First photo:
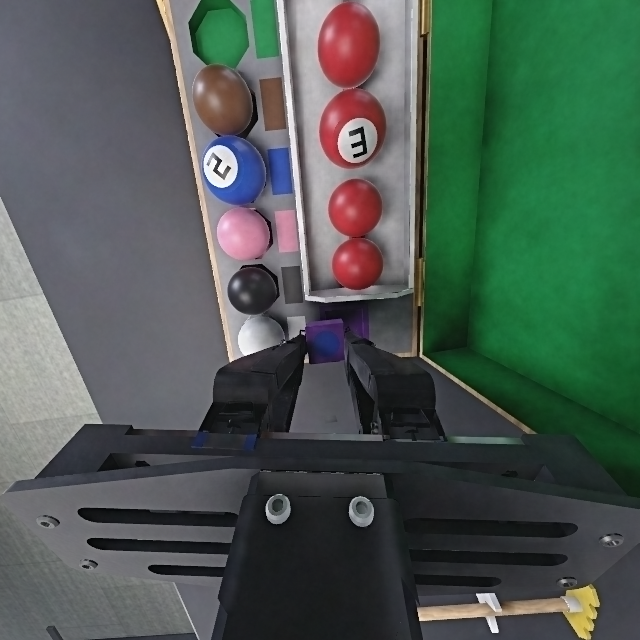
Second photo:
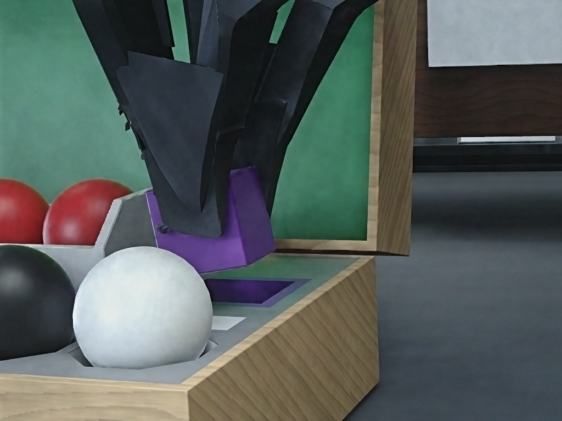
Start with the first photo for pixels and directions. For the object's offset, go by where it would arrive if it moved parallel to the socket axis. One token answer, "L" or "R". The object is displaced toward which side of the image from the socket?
L
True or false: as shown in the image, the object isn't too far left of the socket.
False
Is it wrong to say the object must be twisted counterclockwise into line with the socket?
Yes
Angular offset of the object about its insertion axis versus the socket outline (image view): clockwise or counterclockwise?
counterclockwise
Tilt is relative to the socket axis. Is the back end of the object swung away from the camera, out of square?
No
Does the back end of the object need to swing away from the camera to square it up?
Yes
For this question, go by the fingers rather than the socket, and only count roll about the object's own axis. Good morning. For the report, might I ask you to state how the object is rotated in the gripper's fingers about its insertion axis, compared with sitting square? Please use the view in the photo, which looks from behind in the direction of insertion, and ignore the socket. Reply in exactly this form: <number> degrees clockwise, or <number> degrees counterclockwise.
7.0 degrees counterclockwise
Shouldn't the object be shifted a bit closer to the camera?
Yes
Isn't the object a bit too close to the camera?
No
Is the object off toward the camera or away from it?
away
